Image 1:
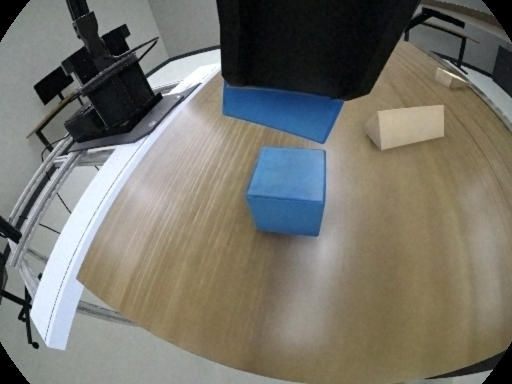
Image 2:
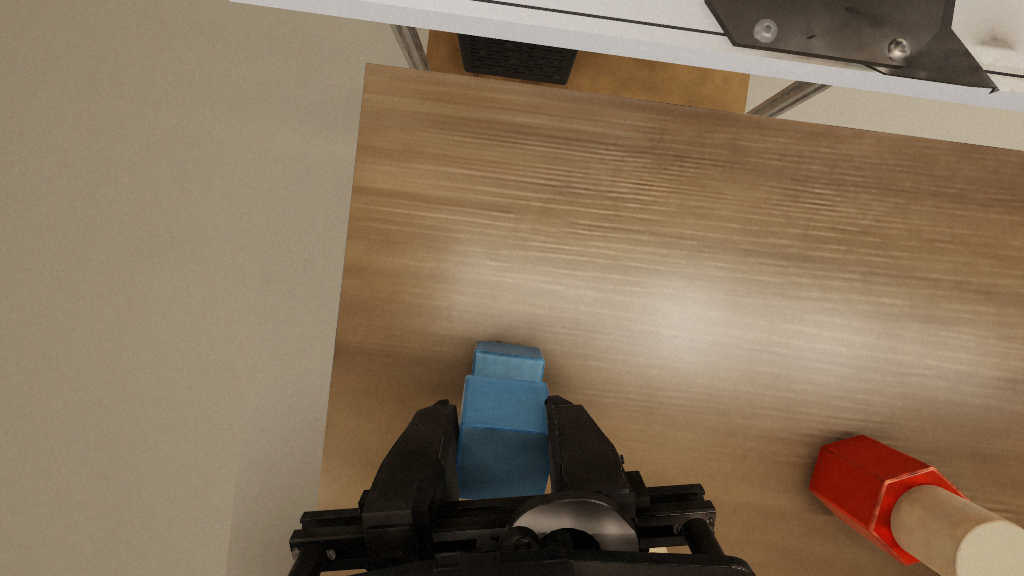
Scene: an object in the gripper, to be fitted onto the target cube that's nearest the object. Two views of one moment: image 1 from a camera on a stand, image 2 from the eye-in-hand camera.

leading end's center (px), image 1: (280, 104)
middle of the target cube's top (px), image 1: (288, 169)
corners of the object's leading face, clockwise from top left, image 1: (249, 79), (323, 100), (324, 146), (218, 115)
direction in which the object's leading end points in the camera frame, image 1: [-0.15, 0.59, 0.79]
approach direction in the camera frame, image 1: [0.18, 0.60, 0.78]
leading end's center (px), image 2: (501, 410)
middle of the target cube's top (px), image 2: (505, 390)
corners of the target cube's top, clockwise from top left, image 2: (473, 349), (546, 358), (536, 431), (465, 422)
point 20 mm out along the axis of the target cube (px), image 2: (505, 403)
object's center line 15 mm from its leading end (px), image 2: (502, 438)
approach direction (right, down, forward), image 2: [-0.02, -0.04, 1.00]
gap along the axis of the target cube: 30.6 mm
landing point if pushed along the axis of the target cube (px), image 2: (501, 390)
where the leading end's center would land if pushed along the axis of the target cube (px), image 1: (288, 172)
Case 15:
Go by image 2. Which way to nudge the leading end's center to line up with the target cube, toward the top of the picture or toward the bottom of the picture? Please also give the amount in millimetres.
0.2 mm down
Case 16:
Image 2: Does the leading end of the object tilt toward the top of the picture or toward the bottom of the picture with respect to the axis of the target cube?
up
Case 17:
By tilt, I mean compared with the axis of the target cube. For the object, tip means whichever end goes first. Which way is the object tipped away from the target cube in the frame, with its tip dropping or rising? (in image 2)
rising
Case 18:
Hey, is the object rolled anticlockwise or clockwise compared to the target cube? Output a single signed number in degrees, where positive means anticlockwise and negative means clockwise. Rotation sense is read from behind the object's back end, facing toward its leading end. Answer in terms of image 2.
-1
